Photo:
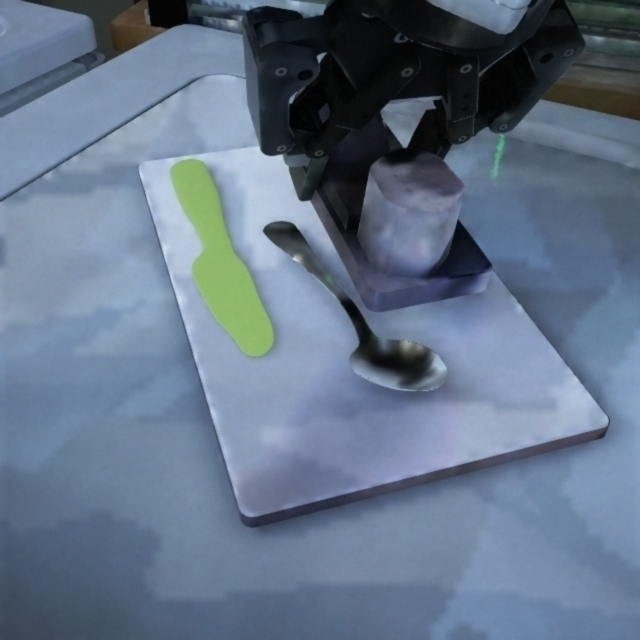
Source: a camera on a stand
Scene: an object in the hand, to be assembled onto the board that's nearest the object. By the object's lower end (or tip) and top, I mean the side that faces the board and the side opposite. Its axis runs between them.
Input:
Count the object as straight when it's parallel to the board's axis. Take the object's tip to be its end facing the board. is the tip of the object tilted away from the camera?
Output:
yes

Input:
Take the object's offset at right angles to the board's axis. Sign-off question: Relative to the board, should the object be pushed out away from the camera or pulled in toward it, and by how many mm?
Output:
In toward the camera, 6 mm

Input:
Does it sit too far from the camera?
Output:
Yes.

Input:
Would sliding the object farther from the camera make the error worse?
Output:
Yes

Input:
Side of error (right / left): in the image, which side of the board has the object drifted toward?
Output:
Right

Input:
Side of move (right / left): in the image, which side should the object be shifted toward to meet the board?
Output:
Left

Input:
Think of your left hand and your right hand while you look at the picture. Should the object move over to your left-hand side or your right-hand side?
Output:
It should move over to the left-hand side.

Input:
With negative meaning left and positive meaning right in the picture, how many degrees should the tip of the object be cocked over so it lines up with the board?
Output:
6°

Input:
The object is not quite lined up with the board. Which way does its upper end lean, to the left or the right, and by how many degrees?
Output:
To the right, 6°

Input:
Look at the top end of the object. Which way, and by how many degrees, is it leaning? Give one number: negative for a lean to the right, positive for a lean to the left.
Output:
-6°
